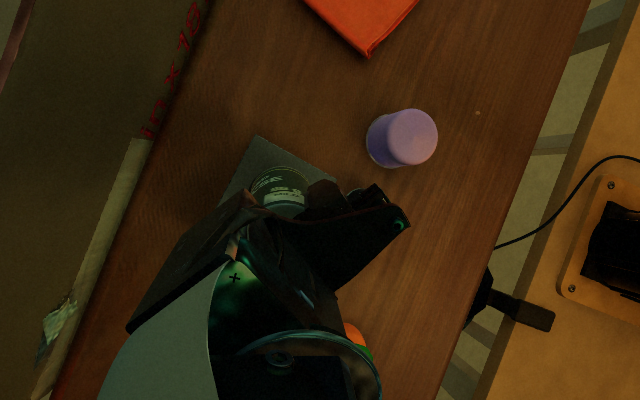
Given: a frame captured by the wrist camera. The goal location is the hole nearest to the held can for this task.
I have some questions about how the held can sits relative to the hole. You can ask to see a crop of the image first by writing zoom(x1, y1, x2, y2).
zoom(200, 150, 310, 260)
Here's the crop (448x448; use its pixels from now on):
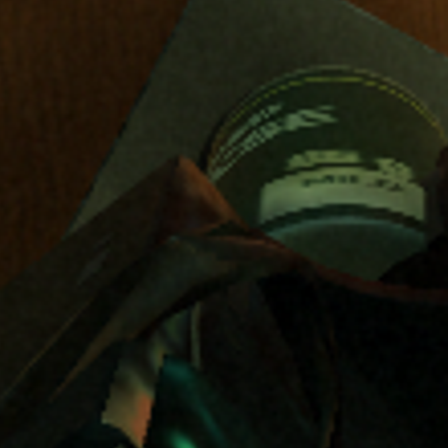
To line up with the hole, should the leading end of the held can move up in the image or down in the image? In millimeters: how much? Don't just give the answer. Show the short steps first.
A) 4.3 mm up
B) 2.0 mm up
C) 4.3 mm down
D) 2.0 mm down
Leading end at (332, 187), hole at (312, 191)
Gap along the axis ≈ 22.6 mm
Pushed straight in, it lands at (316, 179)
Its miss has a component of 11.6 px up in the image
Scale that way ≈ 5.71 px/mm
Offset = 11.6 / 5.71 = 2.0 mm
=> D
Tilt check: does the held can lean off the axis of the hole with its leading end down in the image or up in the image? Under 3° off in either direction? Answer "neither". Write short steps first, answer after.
Leading end at (332, 187)
30 mm back along its center line: (336, 250)
If it were straight, that would be at (359, 200)
The difference has a component of 49.8 px down in the image
At about 7.08 px/mm, that's 49.8 / 7.08 = 7.0 mm
Its back end leans asin(7.0 / 30) = 13° that way, so its leading end points up in the image
=> up
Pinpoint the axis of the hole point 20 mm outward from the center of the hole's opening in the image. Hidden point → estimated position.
(326, 199)
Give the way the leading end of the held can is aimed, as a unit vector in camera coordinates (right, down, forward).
[-0.12, -0.31, 0.94]
